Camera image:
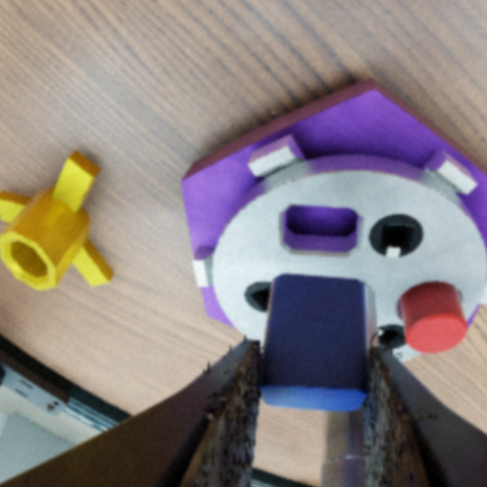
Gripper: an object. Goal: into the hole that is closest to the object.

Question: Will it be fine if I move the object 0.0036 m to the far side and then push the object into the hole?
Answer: Not yet. Tilt the object's tail end 10° to the near side, pivoting on its leading end. Twist it 2° counterclockwise, as seen from its tail end. Then make that move, and push it straight in.

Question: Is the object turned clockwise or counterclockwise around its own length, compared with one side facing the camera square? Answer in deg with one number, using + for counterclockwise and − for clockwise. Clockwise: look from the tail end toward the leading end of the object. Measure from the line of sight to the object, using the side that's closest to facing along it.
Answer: -2

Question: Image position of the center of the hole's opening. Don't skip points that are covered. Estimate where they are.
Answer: (320, 232)

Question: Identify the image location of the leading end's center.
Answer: (318, 292)

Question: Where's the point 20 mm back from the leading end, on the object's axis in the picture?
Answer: (314, 357)

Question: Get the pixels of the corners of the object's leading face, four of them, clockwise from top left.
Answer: (272, 269), (368, 277), (358, 312), (274, 306)

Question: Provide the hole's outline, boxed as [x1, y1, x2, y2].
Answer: [280, 205, 362, 256]

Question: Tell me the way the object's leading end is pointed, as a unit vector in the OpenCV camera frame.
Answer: [0.02, -0.77, 0.64]

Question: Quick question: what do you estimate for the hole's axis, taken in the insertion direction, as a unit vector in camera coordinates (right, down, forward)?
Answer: [0.01, -0.64, 0.77]

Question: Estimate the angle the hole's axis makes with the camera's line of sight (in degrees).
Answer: 38

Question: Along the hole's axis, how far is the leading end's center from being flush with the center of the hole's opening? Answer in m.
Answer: 0.0330 m

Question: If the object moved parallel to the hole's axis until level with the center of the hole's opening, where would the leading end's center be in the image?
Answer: (322, 224)
